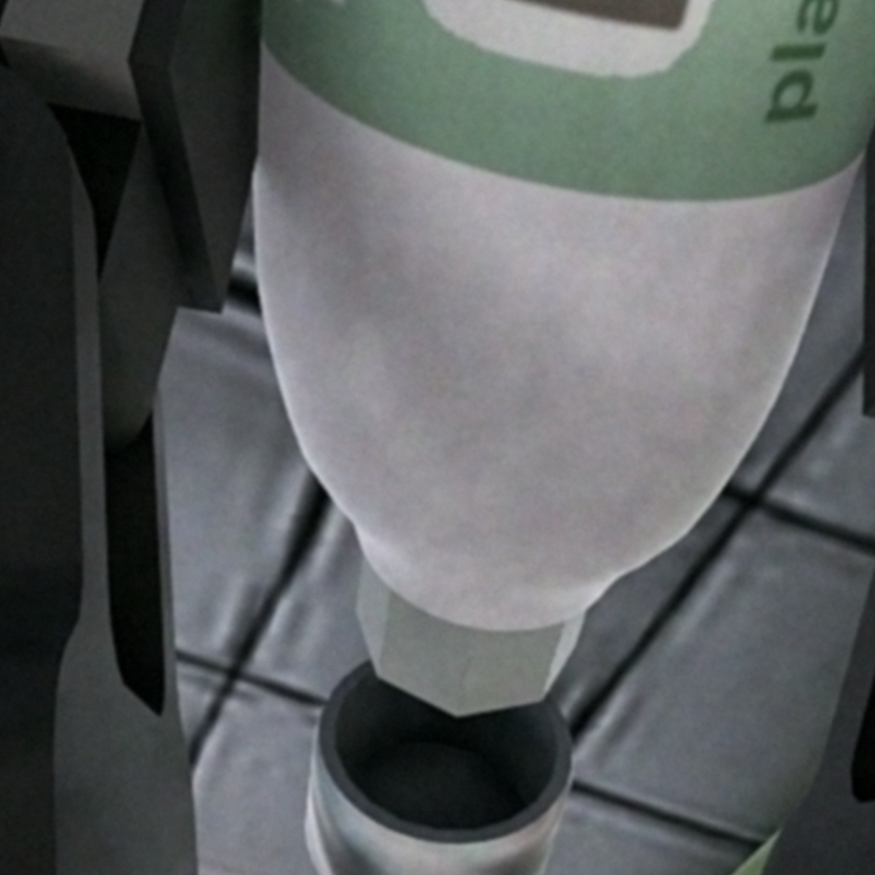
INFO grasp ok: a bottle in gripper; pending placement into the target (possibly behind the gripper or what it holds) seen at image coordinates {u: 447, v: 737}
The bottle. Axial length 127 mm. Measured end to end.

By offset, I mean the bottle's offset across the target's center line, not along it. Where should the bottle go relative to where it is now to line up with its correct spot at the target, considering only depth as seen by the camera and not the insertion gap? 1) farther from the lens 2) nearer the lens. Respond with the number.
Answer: 2
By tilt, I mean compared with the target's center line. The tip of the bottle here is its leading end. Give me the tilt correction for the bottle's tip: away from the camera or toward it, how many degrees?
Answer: Toward the camera, 4°
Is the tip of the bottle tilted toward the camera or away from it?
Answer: away
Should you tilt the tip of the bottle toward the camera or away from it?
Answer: toward
